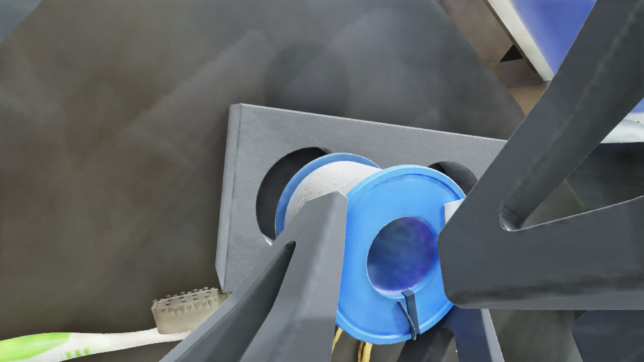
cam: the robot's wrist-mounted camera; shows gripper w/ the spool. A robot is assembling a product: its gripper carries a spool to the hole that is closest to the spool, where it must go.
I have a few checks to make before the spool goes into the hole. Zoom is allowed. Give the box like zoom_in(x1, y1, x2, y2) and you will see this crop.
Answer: zoom_in(150, 40, 440, 330)
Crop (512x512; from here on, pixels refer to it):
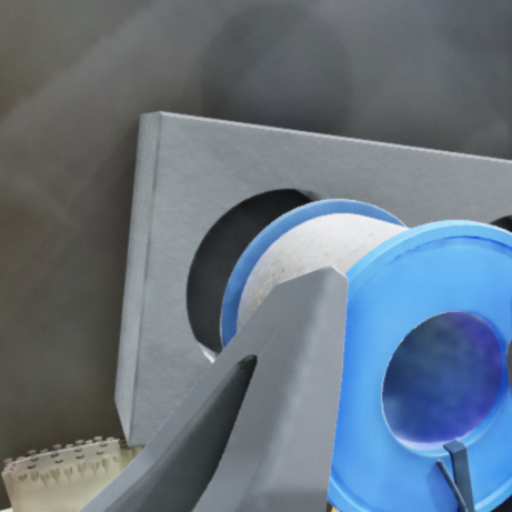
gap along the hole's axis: 3.7 cm
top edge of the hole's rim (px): [287, 188]
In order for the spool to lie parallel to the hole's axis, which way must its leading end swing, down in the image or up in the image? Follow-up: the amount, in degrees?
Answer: down, 1 degree
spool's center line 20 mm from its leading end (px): [379, 343]
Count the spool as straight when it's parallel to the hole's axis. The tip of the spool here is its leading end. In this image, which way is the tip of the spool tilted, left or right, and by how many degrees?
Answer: Left, 2 degrees
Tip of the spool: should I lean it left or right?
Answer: Right.
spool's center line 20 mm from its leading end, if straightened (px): [375, 341]
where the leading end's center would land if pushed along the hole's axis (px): [274, 278]
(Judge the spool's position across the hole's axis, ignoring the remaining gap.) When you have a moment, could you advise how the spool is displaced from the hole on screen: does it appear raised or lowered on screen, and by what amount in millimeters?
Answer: Raised, 4 mm
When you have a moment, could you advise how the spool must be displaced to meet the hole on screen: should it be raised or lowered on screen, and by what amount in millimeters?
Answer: Lowered, 4 mm
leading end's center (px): [331, 314]
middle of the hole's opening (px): [287, 290]
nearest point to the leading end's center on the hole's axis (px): [347, 329]
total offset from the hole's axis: 0.5 cm
